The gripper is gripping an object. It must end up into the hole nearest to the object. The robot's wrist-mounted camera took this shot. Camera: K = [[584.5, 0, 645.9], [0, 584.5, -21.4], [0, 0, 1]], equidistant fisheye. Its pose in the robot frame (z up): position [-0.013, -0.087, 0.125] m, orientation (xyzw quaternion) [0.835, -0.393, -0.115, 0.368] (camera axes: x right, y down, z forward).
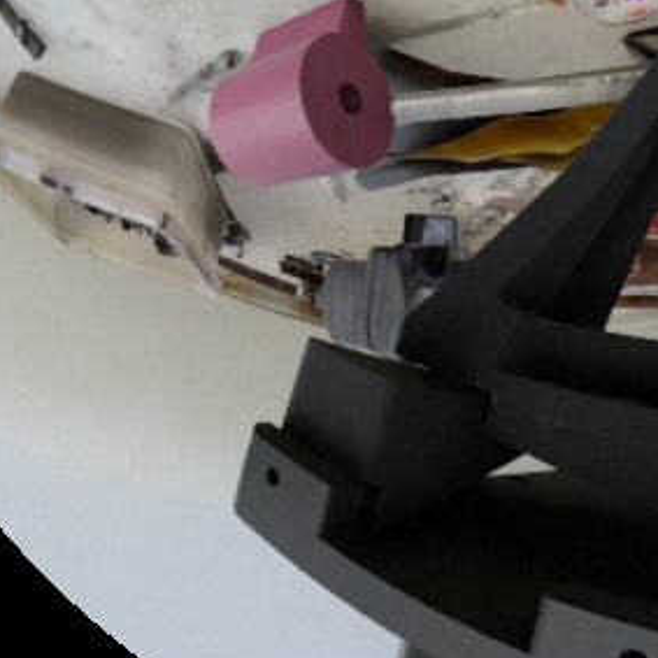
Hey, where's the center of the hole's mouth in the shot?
(350, 98)
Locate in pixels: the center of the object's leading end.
(397, 108)
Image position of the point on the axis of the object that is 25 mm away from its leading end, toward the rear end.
(473, 102)
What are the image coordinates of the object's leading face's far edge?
(405, 105)
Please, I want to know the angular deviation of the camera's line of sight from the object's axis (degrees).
50.3 deg
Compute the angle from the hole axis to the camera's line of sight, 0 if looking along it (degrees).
48.0 deg
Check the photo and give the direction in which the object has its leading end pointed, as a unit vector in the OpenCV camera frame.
[-0.96, 0.17, 0.24]
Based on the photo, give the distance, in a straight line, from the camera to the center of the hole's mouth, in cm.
17.8 cm
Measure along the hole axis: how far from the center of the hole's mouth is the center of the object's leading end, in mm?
19.5 mm
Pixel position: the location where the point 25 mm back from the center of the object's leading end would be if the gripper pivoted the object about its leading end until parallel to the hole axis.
(472, 86)
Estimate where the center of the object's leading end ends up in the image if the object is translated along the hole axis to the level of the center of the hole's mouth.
(347, 122)
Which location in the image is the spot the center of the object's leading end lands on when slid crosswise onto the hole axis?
(399, 83)
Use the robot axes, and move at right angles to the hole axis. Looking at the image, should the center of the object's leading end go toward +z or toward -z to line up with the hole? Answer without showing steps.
-z
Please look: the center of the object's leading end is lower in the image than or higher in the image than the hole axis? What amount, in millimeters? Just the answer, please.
Lower, 6.3 mm
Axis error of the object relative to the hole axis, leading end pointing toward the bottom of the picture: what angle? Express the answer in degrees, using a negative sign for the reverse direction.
-8.7
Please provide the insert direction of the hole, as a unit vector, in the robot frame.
[-0.89, 0.46, 0.00]
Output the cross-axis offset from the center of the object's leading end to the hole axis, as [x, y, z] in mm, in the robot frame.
[0.4, 0.9, -7.6]
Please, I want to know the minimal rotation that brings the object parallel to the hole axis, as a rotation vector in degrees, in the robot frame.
[4, 7, 4]
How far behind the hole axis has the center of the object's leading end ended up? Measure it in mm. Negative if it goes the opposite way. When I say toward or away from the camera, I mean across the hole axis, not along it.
-4.4
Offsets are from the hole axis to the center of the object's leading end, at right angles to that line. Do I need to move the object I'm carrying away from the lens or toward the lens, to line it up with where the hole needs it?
I need to move it away from the lens.
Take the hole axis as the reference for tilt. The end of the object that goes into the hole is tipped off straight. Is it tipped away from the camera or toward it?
away
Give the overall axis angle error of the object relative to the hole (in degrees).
9.0 deg
